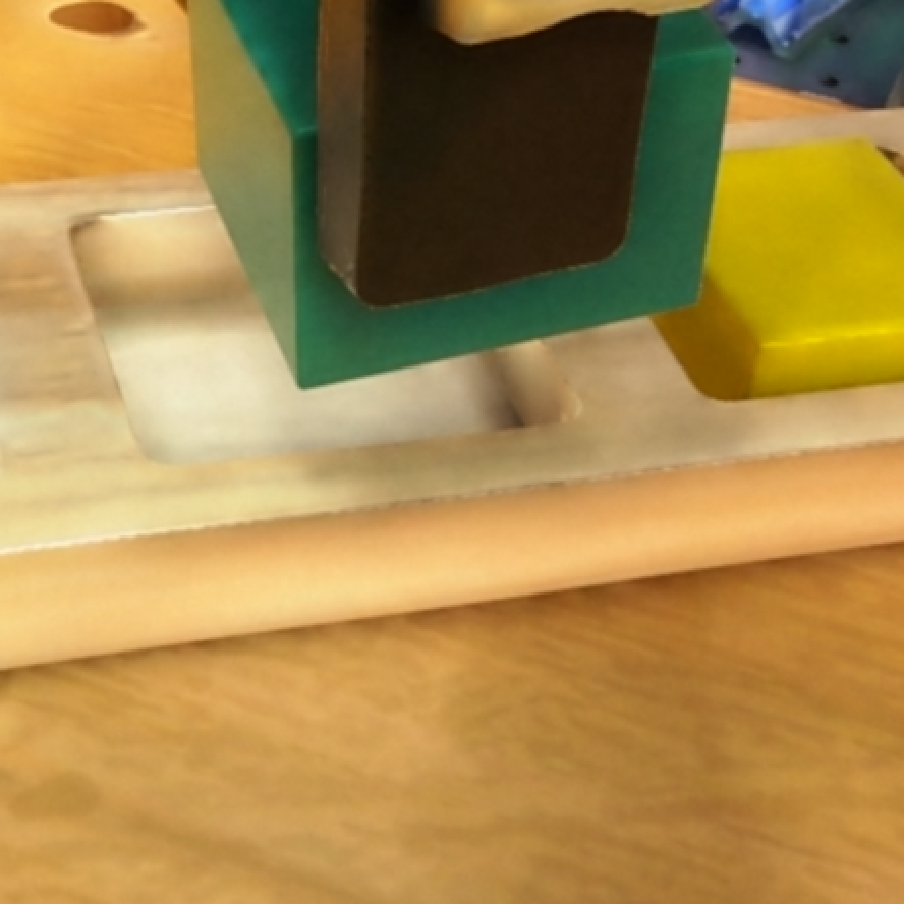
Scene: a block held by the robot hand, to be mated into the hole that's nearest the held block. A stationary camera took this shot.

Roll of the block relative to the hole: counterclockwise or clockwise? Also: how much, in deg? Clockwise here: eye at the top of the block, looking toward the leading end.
counterclockwise, 1°
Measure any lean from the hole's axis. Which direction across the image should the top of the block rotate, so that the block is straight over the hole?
Right
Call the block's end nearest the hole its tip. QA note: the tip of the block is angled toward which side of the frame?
Right
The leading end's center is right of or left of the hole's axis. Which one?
right
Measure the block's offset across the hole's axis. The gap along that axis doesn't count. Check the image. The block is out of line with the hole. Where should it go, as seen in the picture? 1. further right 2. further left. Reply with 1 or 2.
2
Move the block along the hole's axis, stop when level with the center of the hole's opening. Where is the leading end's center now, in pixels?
[419, 371]
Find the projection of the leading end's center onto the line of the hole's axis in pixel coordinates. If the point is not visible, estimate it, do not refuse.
[327, 180]
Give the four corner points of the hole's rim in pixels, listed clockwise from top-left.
[63, 221], [453, 188], [591, 419], [145, 471]
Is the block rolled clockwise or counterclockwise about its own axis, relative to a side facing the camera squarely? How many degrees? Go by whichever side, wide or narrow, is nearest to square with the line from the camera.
counterclockwise, 20°
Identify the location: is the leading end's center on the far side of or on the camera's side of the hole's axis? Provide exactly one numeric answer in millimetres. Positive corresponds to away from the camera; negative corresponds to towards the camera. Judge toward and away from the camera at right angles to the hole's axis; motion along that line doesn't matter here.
-6.8
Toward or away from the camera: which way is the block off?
Toward the camera
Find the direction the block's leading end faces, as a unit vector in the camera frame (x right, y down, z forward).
[0.02, 0.72, 0.70]
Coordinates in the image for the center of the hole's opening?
[314, 315]
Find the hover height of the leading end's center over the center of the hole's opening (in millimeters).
14.3 mm
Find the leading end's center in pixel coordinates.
[437, 235]
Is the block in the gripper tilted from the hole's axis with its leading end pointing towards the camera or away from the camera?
away
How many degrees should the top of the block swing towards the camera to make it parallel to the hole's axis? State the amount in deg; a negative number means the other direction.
-4
